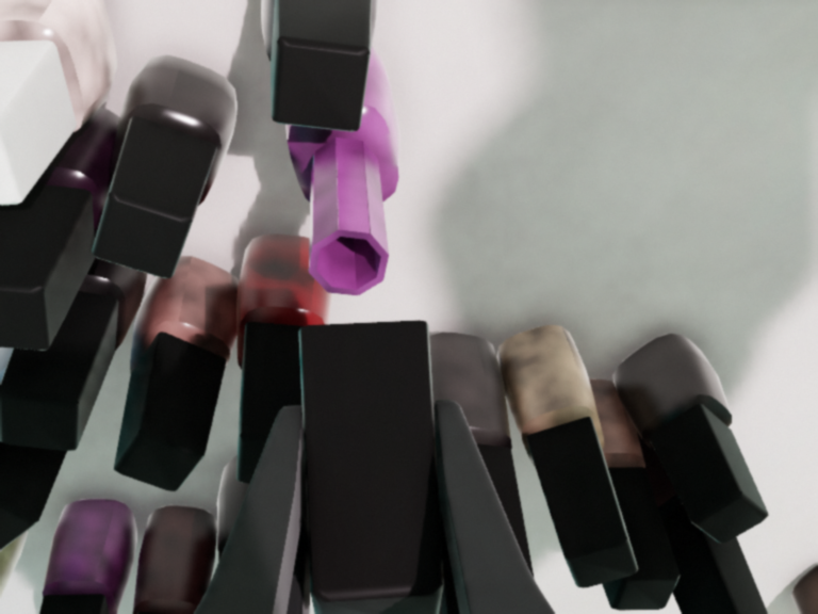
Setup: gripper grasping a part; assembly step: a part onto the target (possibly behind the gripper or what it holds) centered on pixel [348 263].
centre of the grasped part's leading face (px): [364, 359]
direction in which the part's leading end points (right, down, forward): [-0.08, -0.80, 0.60]
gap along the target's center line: 27.5 mm
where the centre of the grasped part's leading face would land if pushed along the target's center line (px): [359, 261]
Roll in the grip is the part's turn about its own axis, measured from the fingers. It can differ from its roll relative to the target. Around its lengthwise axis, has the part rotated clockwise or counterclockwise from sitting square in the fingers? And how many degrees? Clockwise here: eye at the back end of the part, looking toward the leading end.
clockwise, 1°
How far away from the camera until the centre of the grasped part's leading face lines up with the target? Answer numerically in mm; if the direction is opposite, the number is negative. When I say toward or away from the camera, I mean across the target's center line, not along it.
+0.4
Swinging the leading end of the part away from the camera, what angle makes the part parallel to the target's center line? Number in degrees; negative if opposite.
+16
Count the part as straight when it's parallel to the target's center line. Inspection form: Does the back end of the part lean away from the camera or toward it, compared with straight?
The back end leans 16° away from the camera.
